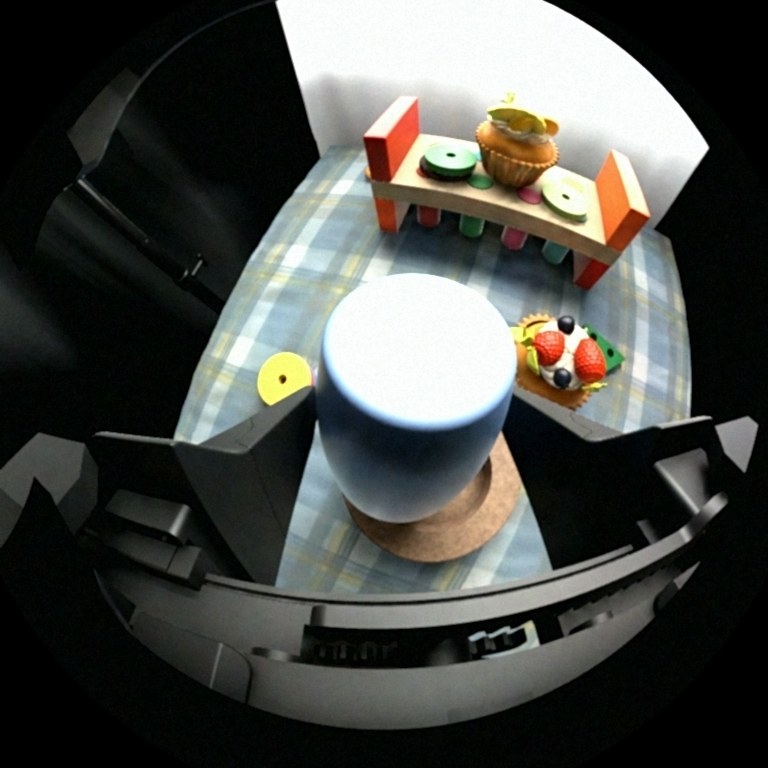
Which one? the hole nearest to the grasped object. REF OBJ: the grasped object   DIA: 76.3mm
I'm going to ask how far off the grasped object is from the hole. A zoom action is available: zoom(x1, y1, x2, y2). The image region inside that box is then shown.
zoom(230, 270, 630, 670)
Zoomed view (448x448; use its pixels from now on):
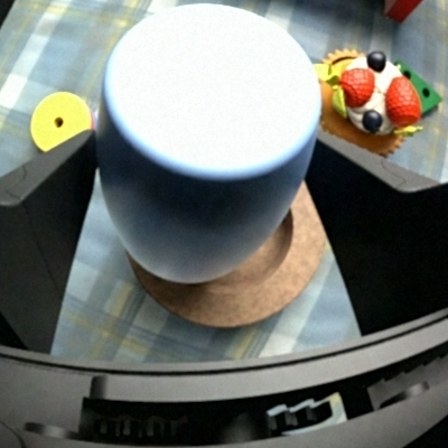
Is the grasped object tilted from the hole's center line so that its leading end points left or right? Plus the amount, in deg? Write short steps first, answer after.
Leading end at [190, 208]
50 mm back along its center line: [197, 169]
If it were straight, that would be at [182, 208]
The difference has a component of 14.9 px right
At about 2.73 px/mm, that's 14.9 / 2.73 = 5.5 mm
Its rear end leans asin(5.5 / 50) = 6° that way, so its leading end points left
Answer: 6 degrees left
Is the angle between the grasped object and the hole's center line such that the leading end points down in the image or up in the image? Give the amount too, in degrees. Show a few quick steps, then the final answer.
Leading end at [190, 208]
50 mm back along its center line: [197, 169]
If it were straight, that would be at [182, 208]
The difference has a component of 39.7 px up in the image
At about 2.72 px/mm, that's 39.7 / 2.72 = 14.6 mm
Its rear end leans asin(14.6 / 50) = 17° that way, so its leading end points down in the image
Answer: 17 degrees down
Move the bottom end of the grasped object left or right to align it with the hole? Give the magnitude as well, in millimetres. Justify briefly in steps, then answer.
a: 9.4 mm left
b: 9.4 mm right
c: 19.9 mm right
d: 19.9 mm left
Leading end at [190, 208], hole at [227, 228]
Gap along the axis ≈ 19.6 mm
Pushed straight in, it lands at [192, 208]
Its miss has a component of 35.3 px left
Scale that way ≈ 1.77 px/mm
Offset = 35.3 / 1.77 = 19.9 mm
Answer: c
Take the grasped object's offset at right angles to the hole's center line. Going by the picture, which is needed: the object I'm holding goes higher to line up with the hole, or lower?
lower
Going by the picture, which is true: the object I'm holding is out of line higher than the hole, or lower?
higher
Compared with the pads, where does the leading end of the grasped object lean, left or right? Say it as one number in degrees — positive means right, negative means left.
-1
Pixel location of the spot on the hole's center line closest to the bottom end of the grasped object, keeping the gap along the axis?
[229, 230]
